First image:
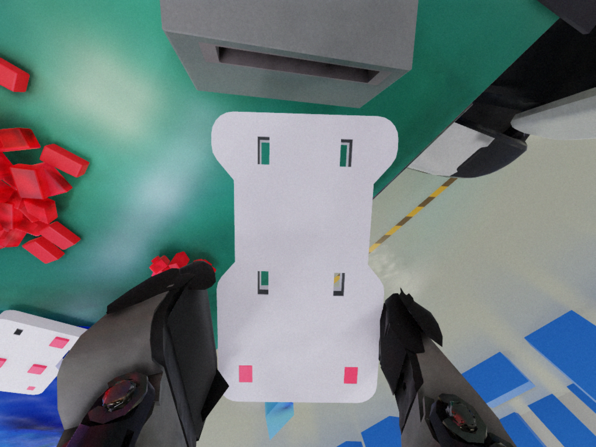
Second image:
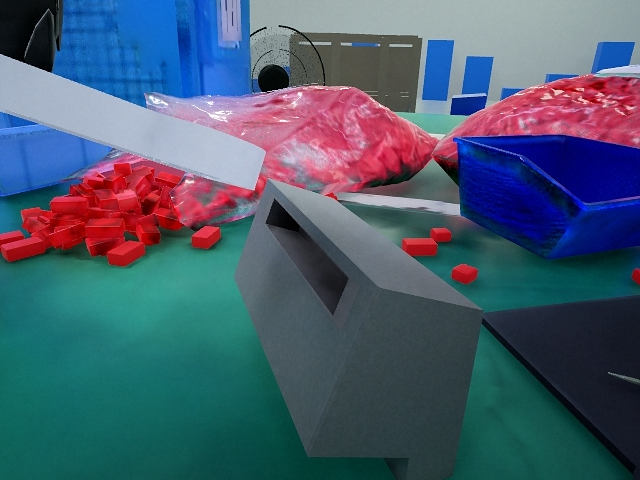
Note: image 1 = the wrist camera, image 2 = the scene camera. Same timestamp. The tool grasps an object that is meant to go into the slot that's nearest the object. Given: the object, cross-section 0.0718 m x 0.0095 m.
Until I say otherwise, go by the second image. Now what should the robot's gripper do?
Turn the object 12° clockwise, as seen from its tail end. Move the object 17.5 mm down in the image and 2.0 mm away from the camera. Then push it straight in.
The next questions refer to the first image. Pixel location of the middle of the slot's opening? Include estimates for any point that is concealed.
(301, 67)
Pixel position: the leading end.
(305, 118)
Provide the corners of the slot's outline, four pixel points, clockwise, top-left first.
(215, 46), (380, 71), (367, 82), (219, 62)
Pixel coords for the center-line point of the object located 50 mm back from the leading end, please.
(301, 241)
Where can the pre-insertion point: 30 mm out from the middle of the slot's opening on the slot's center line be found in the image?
(300, 135)
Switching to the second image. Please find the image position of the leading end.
(232, 168)
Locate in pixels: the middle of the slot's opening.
(297, 244)
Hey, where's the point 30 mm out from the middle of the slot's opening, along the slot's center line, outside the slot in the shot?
(208, 222)
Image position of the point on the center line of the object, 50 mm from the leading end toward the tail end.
(41, 102)
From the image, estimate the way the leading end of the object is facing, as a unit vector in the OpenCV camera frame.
[0.86, 0.25, 0.44]
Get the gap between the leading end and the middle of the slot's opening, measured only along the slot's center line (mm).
27.7 mm
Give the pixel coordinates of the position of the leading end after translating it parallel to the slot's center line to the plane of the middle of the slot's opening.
(314, 193)
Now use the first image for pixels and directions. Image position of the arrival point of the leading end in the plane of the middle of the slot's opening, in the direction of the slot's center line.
(307, 40)
